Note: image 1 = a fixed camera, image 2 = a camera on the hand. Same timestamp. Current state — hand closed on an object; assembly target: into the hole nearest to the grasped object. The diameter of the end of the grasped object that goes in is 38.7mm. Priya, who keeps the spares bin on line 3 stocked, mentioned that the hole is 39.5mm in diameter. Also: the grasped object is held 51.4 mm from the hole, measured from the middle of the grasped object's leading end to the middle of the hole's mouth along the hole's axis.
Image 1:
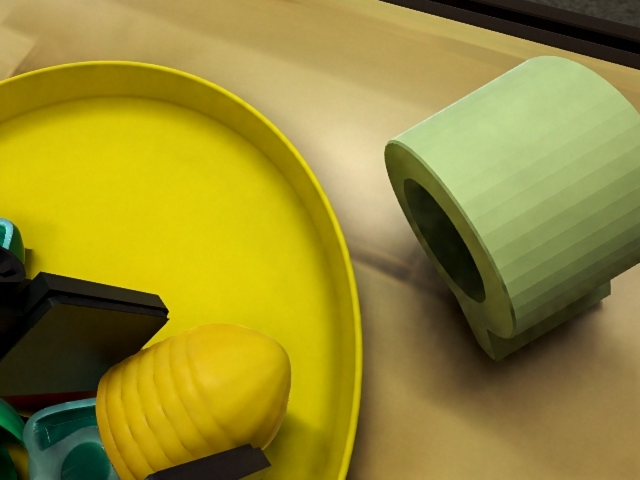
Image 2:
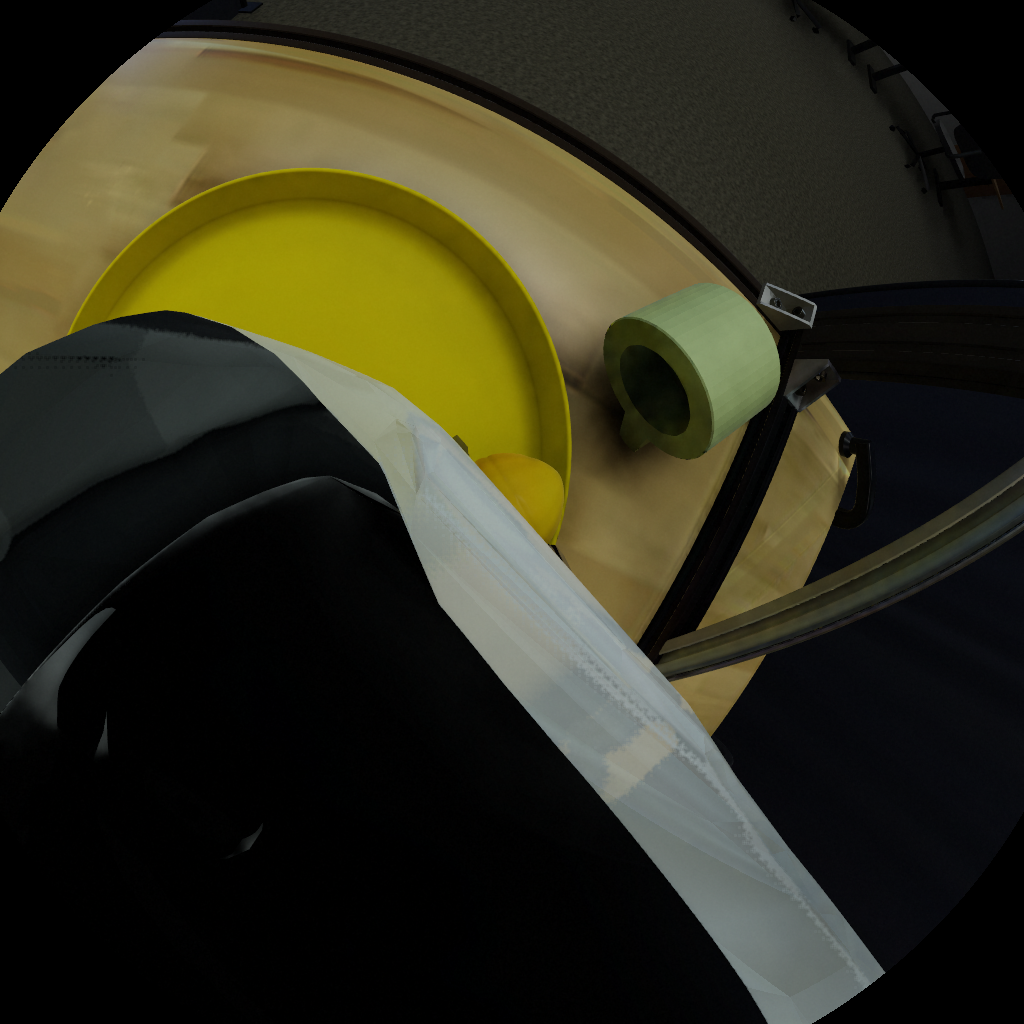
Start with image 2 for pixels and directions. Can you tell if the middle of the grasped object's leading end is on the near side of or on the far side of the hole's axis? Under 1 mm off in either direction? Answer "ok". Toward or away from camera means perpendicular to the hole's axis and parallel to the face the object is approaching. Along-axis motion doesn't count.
near side

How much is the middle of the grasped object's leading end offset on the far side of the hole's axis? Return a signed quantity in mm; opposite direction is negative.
-3.6

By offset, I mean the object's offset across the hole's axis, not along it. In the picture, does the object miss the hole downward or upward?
It misses downward in the picture.

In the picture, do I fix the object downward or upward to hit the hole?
Fix it upward in the picture.

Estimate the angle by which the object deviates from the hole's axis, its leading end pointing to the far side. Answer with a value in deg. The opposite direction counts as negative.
-4

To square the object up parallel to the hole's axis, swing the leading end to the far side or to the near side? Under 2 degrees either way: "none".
far side
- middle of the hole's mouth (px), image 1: [441, 240]
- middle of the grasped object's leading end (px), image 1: [284, 352]
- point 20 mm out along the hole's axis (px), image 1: [379, 277]
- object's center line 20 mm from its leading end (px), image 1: [220, 392]
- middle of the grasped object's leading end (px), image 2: [558, 475]
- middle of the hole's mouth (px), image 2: [653, 391]
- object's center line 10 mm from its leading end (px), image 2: [533, 490]
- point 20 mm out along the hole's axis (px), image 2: [614, 415]
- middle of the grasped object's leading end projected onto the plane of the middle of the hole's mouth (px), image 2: [667, 405]
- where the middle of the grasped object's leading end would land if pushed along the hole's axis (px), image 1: [455, 251]
